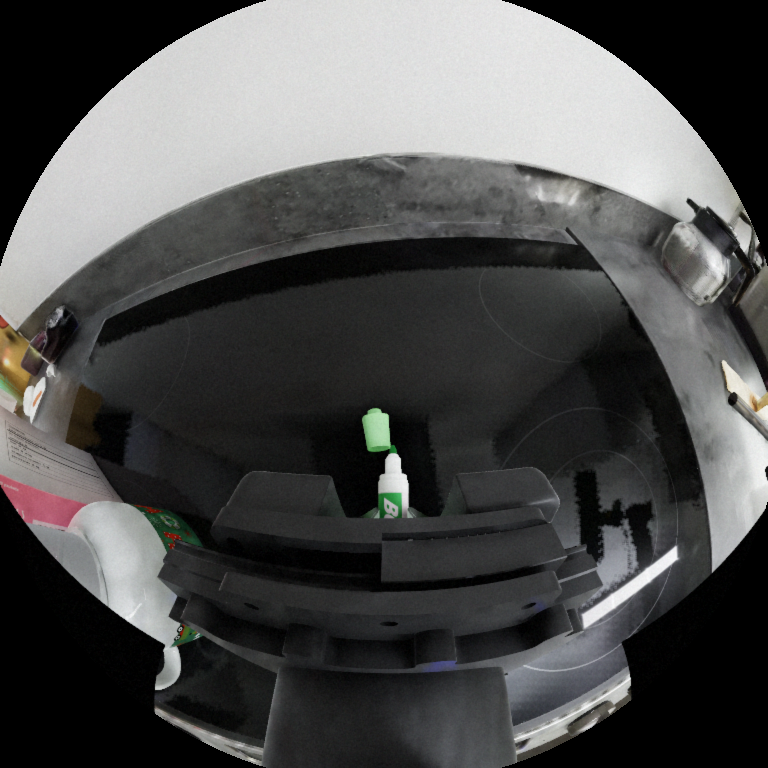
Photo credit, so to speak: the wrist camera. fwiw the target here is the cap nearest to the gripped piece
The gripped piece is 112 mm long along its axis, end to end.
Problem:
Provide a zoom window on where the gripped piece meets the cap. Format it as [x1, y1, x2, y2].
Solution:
[360, 400, 460, 500]
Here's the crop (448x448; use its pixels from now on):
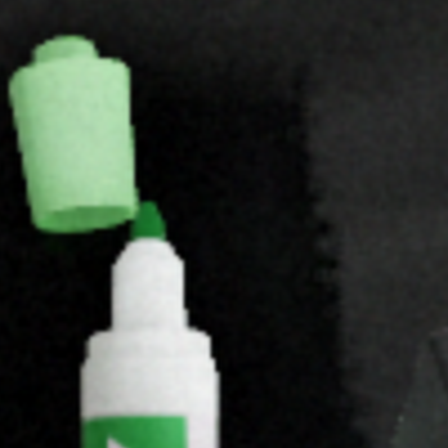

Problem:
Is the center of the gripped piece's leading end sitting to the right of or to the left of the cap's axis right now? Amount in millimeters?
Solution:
Right, 9.1 mm

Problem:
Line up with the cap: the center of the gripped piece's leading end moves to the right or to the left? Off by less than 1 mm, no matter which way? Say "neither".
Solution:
Left

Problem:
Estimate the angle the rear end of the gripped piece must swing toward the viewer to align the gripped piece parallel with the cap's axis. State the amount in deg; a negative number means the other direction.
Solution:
-2

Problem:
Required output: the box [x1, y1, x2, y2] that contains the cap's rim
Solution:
[39, 205, 131, 230]

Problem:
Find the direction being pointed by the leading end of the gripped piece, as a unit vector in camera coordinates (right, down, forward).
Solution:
[0.00, -0.87, 0.49]

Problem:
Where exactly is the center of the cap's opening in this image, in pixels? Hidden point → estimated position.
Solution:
[85, 218]

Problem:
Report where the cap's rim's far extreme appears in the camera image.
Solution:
[88, 229]

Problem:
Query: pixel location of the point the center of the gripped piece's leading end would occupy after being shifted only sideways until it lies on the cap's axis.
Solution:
[88, 238]

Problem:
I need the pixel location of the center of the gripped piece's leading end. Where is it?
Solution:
[147, 202]

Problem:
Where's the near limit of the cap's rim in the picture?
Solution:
[82, 206]

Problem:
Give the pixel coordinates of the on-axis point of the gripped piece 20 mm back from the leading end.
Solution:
[149, 345]

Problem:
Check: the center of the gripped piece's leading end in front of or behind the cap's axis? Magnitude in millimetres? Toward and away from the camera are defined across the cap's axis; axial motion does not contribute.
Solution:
Hard to tell from this view: somewhere between 27.0 mm in front and 14.0 mm in front. A closer look or another angle would help.

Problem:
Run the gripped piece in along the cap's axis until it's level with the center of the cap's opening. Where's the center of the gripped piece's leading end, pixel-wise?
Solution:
[144, 180]
